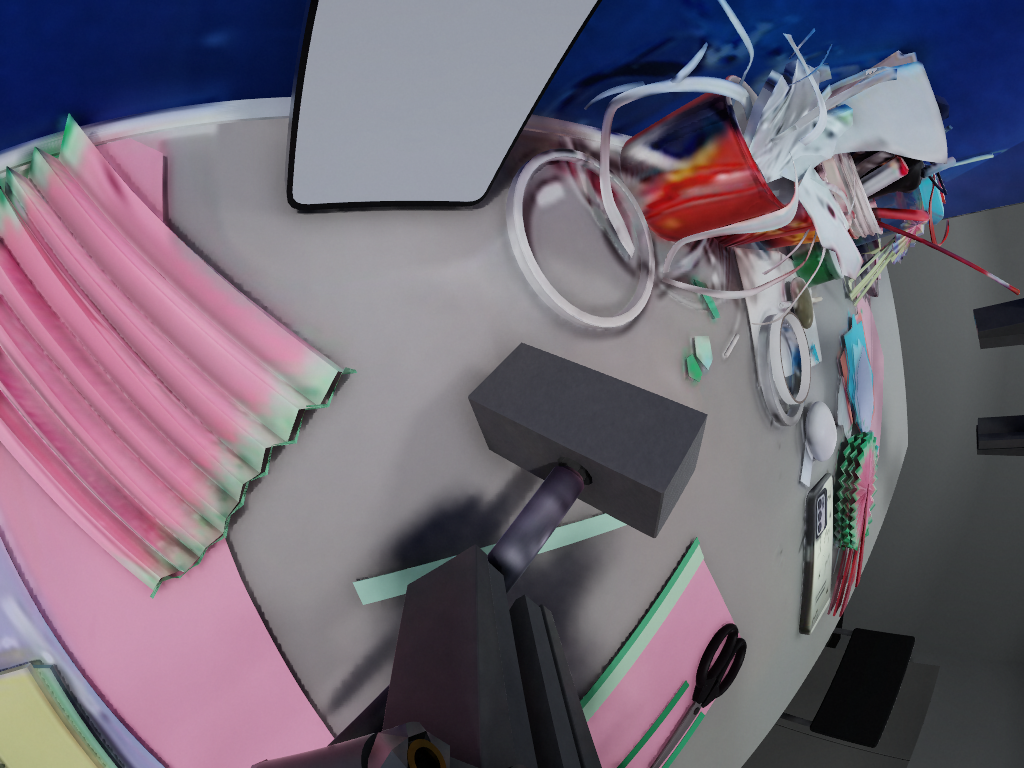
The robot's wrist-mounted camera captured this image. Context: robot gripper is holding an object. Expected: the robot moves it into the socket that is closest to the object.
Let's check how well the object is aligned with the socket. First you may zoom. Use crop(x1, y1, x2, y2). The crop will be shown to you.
crop(500, 430, 640, 570)
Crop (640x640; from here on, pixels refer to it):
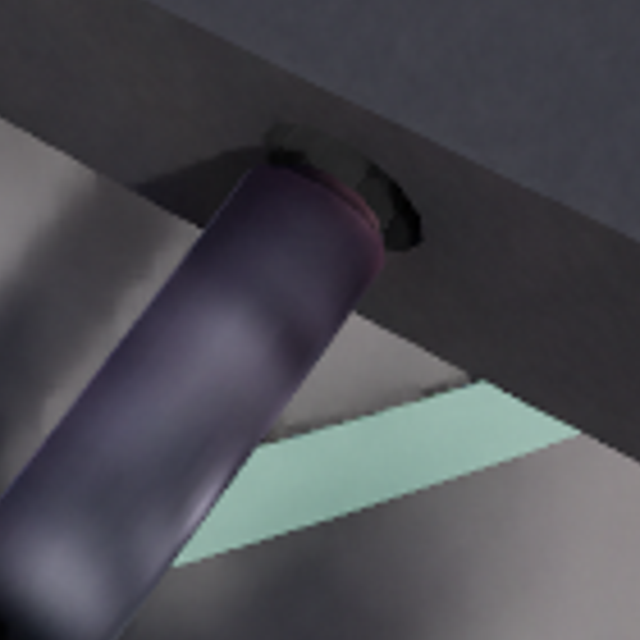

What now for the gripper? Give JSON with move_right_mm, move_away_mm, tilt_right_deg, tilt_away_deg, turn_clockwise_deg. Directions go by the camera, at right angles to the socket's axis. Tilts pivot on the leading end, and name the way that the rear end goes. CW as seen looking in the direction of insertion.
{"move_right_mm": 0.1, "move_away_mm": -0.2, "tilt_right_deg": -1, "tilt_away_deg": 0, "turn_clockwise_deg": 0}
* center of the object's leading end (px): (330, 200)
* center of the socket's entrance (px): (342, 188)
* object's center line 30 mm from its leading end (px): (60, 558)
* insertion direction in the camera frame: [0.61, -0.65, 0.46]
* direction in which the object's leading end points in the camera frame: [0.60, -0.65, 0.47]
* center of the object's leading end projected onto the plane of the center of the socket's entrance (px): (340, 188)
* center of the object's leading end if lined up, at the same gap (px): (332, 201)
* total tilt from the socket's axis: 1°
